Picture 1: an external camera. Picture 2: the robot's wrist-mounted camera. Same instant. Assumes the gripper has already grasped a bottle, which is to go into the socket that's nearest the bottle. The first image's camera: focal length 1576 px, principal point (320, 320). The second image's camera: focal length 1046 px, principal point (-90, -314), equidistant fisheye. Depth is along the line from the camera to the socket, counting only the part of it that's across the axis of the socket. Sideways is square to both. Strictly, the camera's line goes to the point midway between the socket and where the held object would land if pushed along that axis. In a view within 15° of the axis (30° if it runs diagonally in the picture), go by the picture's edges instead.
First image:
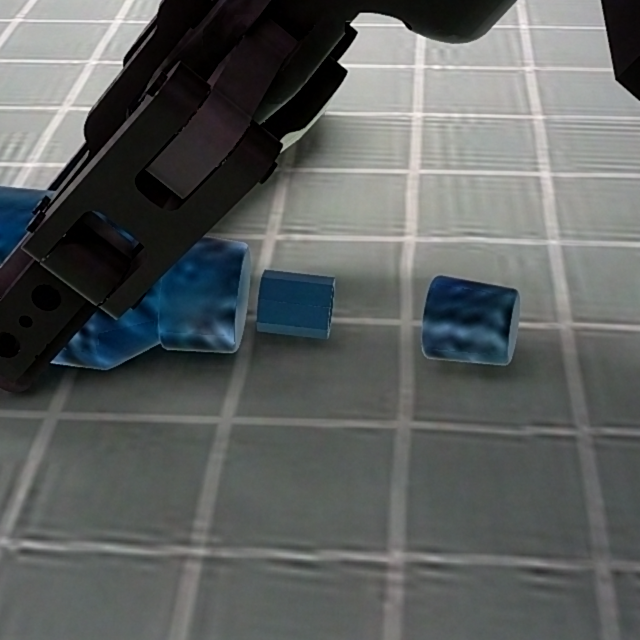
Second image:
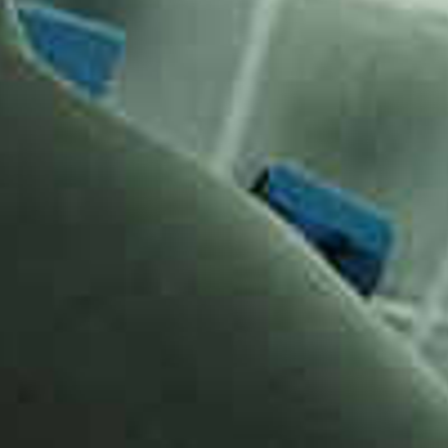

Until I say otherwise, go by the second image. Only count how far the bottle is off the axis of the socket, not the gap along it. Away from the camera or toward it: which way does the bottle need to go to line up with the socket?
toward

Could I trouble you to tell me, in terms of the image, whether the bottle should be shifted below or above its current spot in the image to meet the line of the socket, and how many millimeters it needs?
Below, 8.5 mm

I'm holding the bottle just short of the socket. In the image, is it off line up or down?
up

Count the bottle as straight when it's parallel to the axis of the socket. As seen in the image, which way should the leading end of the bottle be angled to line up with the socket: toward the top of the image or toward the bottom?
bottom
